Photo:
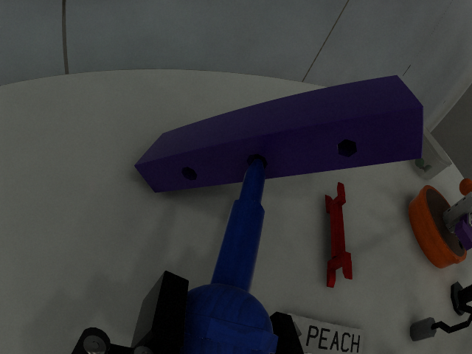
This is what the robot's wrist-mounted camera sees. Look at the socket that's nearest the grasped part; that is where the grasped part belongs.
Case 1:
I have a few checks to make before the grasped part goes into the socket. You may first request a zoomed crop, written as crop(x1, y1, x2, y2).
crop(210, 110, 310, 210)
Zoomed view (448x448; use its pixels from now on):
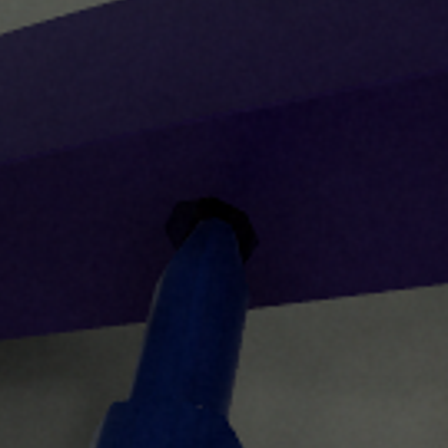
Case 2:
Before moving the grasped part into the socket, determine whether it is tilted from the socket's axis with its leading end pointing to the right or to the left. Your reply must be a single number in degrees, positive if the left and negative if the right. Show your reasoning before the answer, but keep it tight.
Leading end at x=215, y=231
20 mm back along its center line: x=185, y=369
If it were straight, that would be at x=168, y=360
The difference has a component of 19.5 px to the right
At about 10.47 px/mm, that's 19.5 / 10.47 = 1.9 mm
Its tail end leans asin(1.9 / 20) = 5° that way, so its leading end points to the left
Final answer: +5
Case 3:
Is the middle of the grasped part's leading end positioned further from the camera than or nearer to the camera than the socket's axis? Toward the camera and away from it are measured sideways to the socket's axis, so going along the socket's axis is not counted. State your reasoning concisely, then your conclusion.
Leading end at x=215, y=231, socket at x=211, y=234
Gap along the axis ≈ 4.4 mm
Pushed straight in, it lands at x=224, y=206
Its miss has a component of 30.7 px nearer to the camera
Scale that way ≈ 6.67 px/mm
Offset = 30.7 / 6.67 = 4.6 mm
Final answer: Nearer
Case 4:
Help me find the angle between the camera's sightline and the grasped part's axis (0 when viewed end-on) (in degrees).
43
